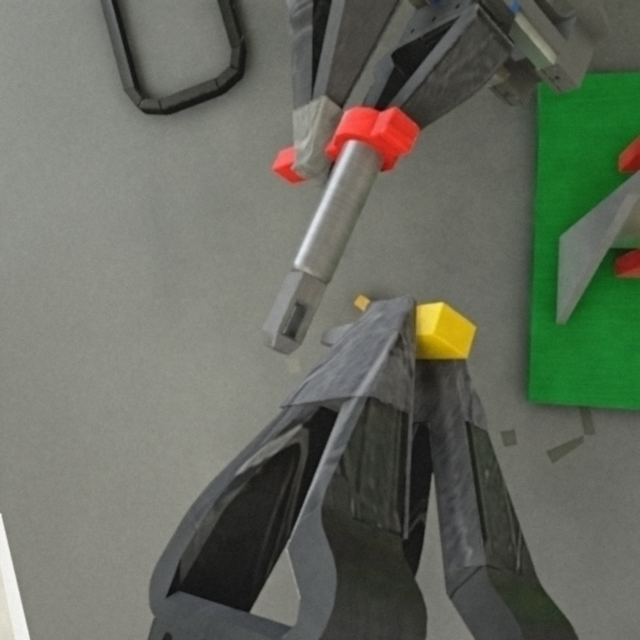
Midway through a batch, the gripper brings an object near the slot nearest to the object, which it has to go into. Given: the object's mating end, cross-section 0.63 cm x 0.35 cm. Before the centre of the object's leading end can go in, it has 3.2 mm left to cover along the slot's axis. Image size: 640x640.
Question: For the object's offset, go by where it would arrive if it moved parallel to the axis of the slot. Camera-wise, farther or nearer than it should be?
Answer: Farther
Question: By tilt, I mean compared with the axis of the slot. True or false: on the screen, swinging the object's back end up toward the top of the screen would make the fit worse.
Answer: True
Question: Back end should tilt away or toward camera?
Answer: toward
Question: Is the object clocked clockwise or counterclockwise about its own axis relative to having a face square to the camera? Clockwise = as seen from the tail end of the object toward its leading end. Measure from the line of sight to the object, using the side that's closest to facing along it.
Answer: Clockwise
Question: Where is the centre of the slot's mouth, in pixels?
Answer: (297, 320)
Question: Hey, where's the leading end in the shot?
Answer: (325, 338)
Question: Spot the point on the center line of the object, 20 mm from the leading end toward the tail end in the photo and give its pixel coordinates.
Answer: (371, 335)
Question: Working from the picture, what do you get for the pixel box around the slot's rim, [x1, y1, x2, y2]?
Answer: [283, 300, 310, 340]
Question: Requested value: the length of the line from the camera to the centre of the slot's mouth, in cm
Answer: 16.1 cm
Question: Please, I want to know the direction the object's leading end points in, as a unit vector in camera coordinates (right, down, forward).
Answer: [-0.57, 0.06, 0.82]
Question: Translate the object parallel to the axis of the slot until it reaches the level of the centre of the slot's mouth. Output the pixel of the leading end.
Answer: (319, 337)
